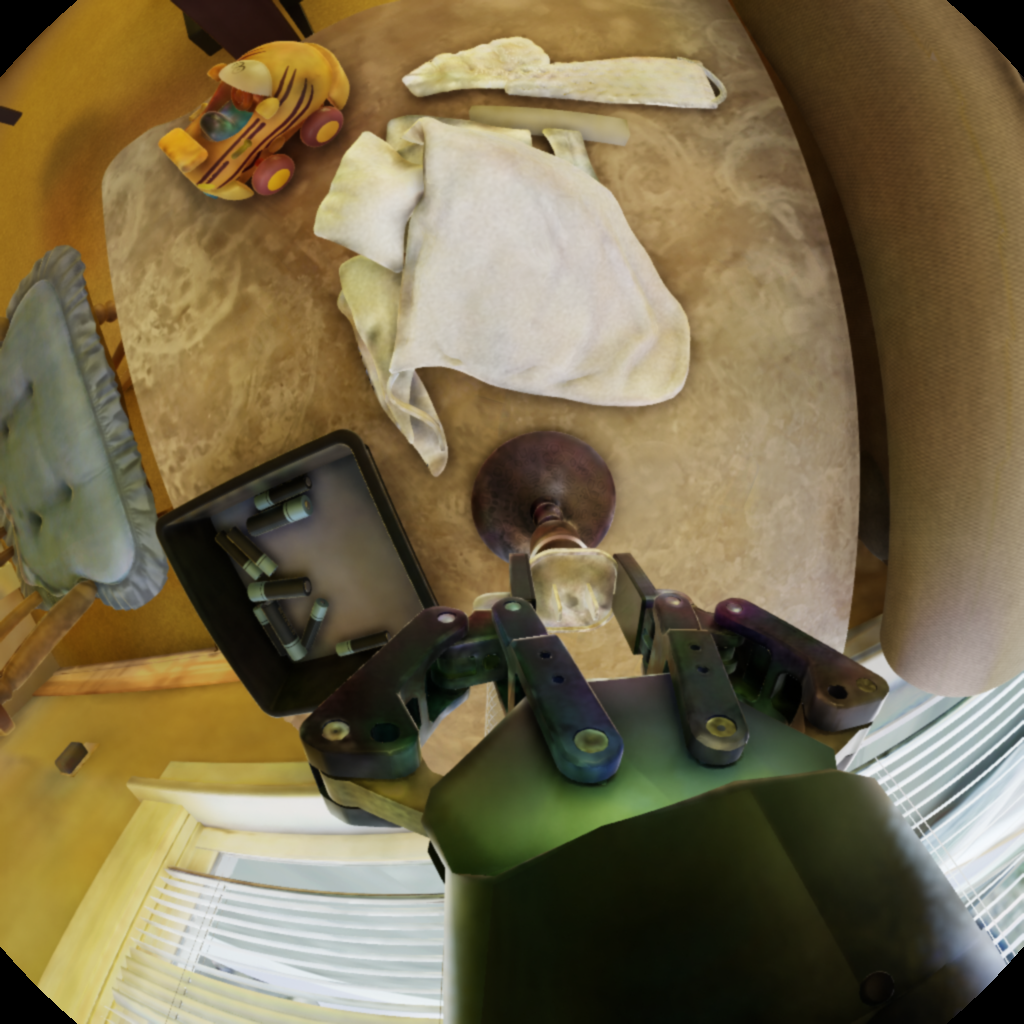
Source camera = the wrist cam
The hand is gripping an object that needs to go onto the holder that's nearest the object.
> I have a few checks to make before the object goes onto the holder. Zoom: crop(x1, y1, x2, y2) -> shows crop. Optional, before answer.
crop(470, 450, 670, 650)
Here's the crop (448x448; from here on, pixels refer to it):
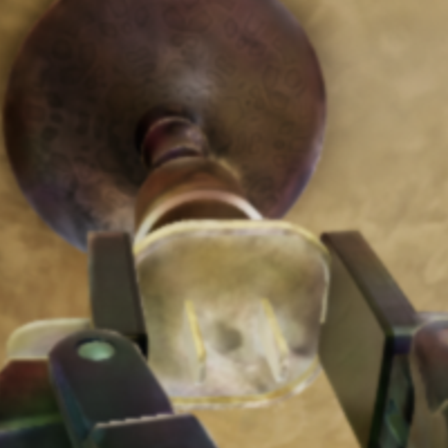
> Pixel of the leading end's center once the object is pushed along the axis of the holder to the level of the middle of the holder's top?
[196, 214]
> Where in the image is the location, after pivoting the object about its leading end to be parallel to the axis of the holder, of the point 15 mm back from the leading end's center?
[236, 358]
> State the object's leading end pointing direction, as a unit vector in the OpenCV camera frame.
[-0.04, -0.32, 0.95]
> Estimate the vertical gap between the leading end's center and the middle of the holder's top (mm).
42 mm
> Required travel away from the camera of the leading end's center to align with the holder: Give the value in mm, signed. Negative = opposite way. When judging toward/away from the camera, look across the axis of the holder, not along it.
10
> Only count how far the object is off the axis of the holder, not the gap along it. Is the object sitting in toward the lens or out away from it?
in
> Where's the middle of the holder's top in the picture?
[202, 256]
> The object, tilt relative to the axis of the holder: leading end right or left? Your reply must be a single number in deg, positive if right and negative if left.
-1.3
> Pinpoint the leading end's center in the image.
[223, 312]
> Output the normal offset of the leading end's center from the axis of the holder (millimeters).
10 mm
